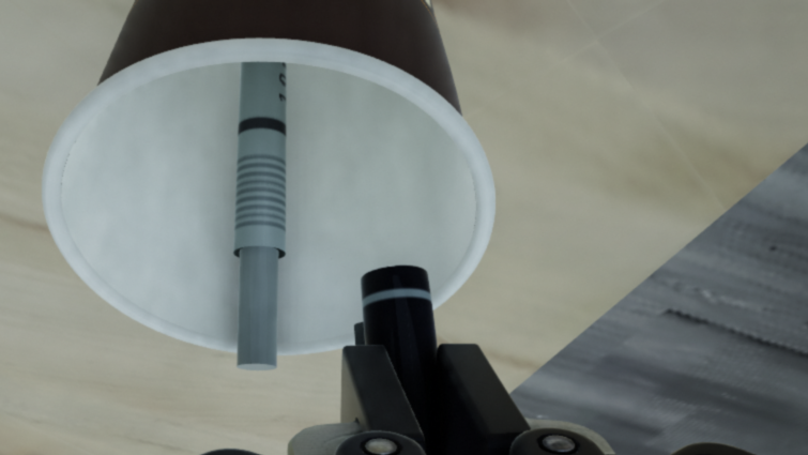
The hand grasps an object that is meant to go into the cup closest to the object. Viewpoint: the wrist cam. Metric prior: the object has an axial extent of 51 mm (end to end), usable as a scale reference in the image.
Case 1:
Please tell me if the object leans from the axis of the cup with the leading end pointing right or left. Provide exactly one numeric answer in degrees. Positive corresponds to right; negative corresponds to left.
-5
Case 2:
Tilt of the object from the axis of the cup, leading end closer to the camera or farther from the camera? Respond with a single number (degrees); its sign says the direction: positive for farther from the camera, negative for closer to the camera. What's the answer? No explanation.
-20
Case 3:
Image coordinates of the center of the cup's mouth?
(269, 231)
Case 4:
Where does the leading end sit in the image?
(393, 275)
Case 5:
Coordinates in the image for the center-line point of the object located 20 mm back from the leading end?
(404, 379)
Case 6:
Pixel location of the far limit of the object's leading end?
(390, 285)
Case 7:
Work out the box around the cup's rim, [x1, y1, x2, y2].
[58, 63, 479, 348]
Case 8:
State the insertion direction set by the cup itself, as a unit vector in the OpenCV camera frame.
[0.03, -0.80, 0.60]
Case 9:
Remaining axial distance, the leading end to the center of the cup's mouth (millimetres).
11.6 mm
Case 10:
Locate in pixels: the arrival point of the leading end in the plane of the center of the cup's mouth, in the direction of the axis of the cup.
(391, 229)
